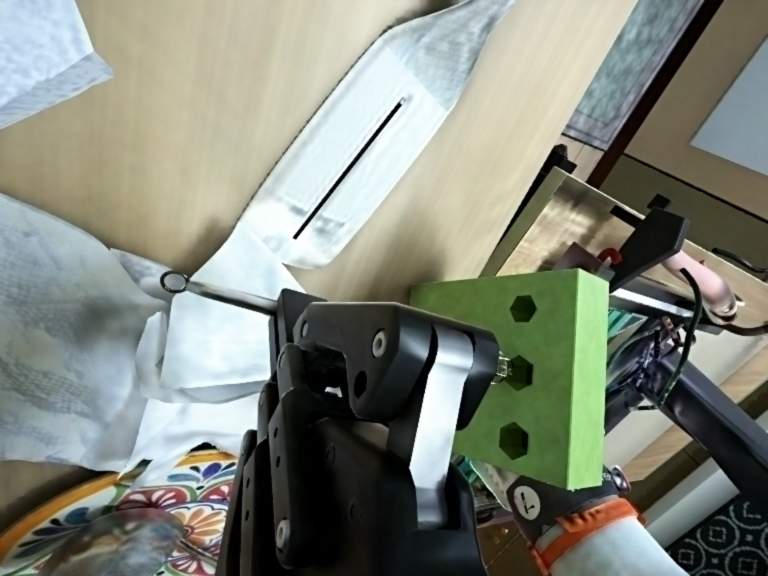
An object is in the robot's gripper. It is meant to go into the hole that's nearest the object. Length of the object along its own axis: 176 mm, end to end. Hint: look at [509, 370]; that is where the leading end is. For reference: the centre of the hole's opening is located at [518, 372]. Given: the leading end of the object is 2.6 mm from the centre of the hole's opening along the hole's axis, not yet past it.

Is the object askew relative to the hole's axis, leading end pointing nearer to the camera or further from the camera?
Nearer
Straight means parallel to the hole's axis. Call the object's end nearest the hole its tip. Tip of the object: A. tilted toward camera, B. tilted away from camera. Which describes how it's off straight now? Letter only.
A
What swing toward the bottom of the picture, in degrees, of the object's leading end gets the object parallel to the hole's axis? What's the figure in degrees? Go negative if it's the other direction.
-4
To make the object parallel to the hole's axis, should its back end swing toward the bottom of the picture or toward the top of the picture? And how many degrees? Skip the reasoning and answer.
Down, 4°
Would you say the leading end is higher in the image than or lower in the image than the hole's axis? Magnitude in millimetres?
Higher, 0.5 mm
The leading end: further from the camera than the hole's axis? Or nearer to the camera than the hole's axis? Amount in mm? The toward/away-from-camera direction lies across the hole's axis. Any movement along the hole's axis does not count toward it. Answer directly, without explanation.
Further, 3.5 mm
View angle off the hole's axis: 34°
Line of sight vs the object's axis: 46°
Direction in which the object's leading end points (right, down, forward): [0.86, 0.28, 0.43]
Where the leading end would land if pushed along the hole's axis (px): [512, 371]
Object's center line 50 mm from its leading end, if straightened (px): [447, 360]
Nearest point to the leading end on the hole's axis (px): [515, 372]
